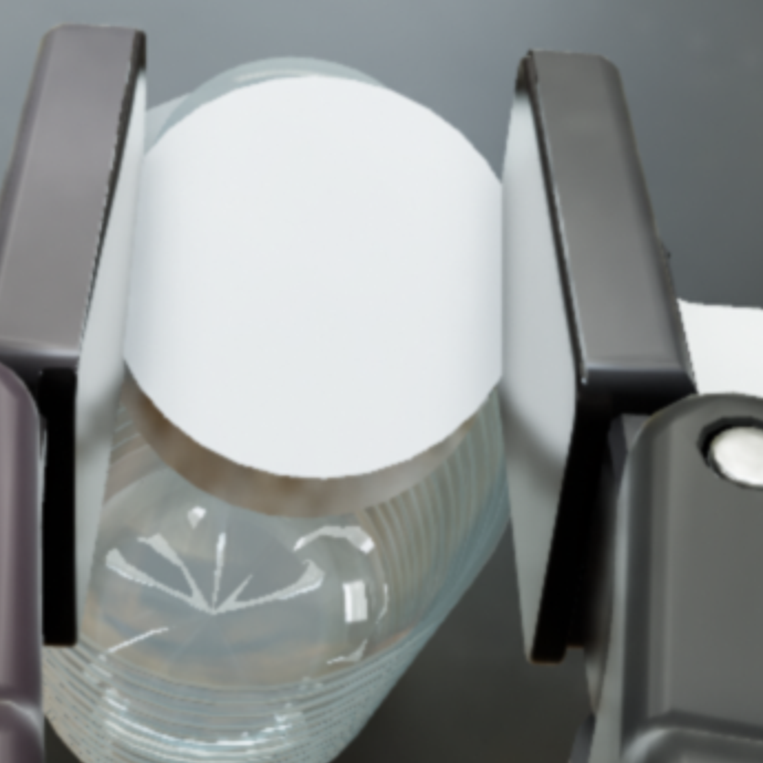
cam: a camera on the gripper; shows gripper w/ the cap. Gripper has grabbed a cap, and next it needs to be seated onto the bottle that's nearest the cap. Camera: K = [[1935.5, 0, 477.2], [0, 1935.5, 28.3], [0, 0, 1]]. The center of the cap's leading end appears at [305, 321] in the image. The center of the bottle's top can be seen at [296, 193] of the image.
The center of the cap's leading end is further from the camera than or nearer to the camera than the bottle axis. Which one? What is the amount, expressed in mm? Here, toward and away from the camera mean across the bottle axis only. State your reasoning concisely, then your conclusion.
Bottom at [305, 321], bottle at [296, 193]
Gap along the axis ≈ 7.8 mm
Pushed straight on, it lands at [298, 352]
Its miss has a component of 156.4 px nearer to the camera
Scale that way ≈ 11.74 px/mm
Offset = 156.4 / 11.74 = 13.3 mm
=> Nearer, 13.3 mm
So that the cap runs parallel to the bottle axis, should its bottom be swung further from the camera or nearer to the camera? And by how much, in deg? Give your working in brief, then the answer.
If it were straight, the cap would be seen about 19° from end-on
It's seen about 19° from end-on
Its top leans 19 - 19 = 0°
=> 0°
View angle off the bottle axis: 23°
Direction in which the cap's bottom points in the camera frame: [-0.15, 0.45, 0.88]
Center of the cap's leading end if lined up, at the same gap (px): [303, 155]
